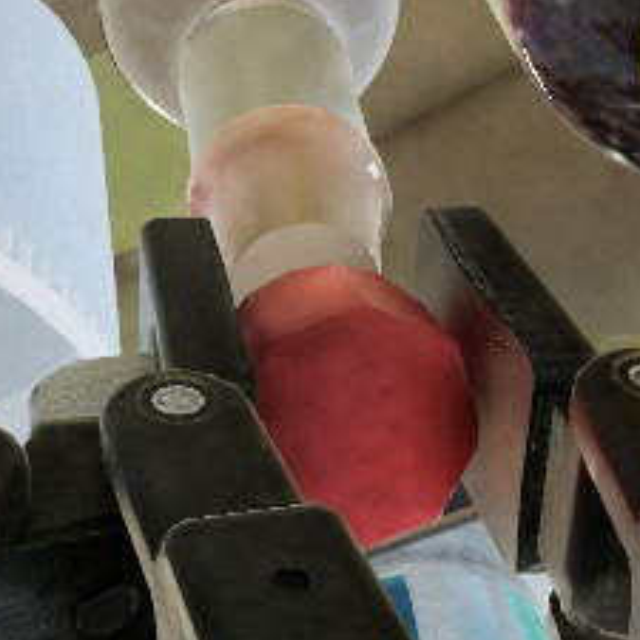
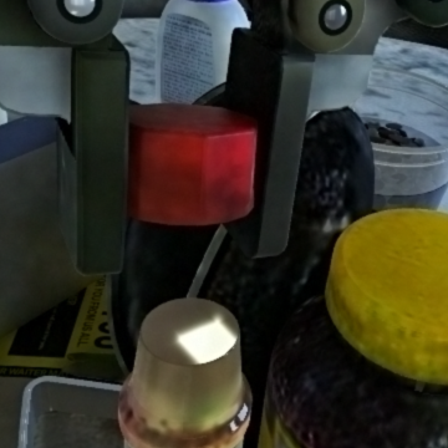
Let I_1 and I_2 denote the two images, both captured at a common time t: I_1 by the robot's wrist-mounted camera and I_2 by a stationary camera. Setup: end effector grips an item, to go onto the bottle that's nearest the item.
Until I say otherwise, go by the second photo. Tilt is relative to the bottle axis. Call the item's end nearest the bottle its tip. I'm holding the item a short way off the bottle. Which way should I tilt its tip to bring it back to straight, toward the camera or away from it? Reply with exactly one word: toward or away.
away
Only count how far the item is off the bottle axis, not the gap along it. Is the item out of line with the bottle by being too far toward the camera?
No
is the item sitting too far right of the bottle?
no
